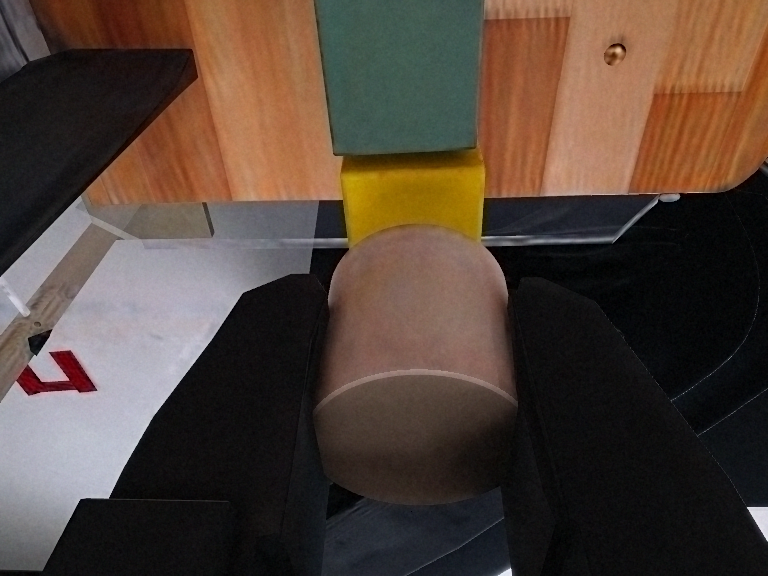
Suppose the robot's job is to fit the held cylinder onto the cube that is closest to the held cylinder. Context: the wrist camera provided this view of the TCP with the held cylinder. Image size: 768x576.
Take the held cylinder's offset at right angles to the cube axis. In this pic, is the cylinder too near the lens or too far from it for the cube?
Too near
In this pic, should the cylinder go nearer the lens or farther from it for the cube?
Farther
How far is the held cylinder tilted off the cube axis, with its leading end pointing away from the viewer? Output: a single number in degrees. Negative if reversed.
0
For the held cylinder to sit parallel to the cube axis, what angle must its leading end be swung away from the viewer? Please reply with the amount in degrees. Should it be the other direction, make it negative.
0
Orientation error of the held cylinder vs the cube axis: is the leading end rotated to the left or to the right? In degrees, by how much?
right, 1 degree
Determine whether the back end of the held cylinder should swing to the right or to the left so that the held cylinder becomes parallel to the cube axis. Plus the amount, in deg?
right, 1 degree
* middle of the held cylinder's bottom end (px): (417, 294)
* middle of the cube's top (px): (413, 230)
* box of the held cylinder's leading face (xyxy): [330, 221, 505, 354]
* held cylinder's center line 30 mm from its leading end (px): (418, 448)
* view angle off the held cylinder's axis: 41 degrees
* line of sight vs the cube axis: 34 degrees
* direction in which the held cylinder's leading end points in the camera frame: [0.04, -0.64, 0.77]
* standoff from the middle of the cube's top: 29 mm
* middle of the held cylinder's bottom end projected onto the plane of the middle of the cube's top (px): (413, 203)
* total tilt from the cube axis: 1 degree
